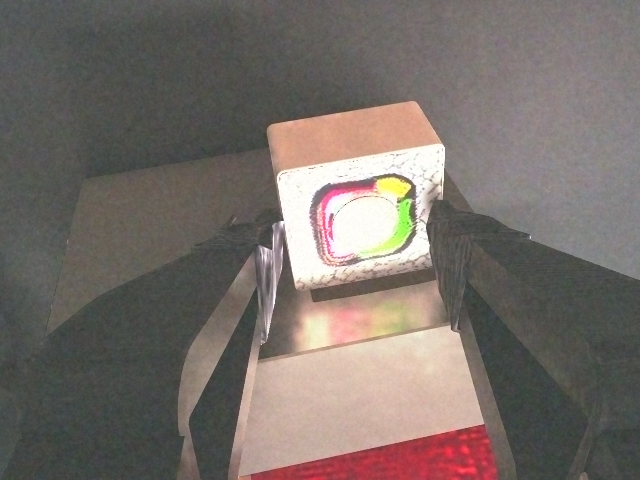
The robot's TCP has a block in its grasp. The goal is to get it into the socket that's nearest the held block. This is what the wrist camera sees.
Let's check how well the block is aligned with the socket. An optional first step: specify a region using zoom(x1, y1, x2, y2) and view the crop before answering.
zoom(180, 120, 520, 460)
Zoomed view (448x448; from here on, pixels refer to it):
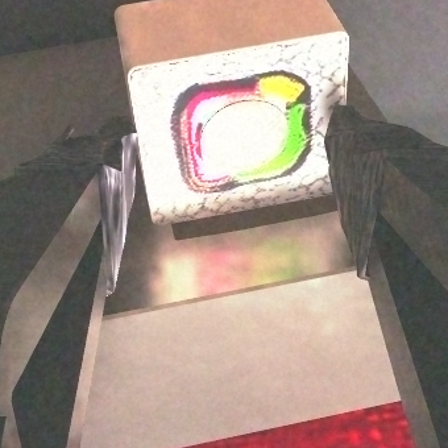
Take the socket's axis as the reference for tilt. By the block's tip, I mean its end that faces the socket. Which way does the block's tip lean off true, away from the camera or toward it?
Away
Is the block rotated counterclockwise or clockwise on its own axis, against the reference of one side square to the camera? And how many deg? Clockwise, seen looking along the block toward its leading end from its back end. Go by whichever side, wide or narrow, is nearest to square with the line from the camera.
10° counterclockwise
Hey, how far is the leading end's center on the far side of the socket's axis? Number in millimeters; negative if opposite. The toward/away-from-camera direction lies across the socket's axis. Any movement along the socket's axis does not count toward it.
+0.4
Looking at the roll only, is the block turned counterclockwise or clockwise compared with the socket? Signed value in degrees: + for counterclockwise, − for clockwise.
-1
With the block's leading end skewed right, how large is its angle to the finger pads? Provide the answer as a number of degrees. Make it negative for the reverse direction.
+4
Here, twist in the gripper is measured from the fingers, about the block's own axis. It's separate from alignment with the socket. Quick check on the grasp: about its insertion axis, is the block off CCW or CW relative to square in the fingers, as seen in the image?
CCW
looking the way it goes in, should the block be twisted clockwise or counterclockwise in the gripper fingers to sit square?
clockwise
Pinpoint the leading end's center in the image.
(236, 175)
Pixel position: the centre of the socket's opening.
(261, 185)
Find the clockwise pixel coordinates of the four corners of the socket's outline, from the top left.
(157, 169), (336, 135), (375, 204), (175, 242)
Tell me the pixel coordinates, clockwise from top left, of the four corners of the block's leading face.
(139, 159), (311, 128), (342, 193), (153, 228)
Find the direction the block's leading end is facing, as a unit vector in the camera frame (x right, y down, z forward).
[0.08, 0.76, 0.65]
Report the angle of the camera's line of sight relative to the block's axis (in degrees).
48
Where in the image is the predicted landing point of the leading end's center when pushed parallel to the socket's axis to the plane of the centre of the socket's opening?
(237, 186)
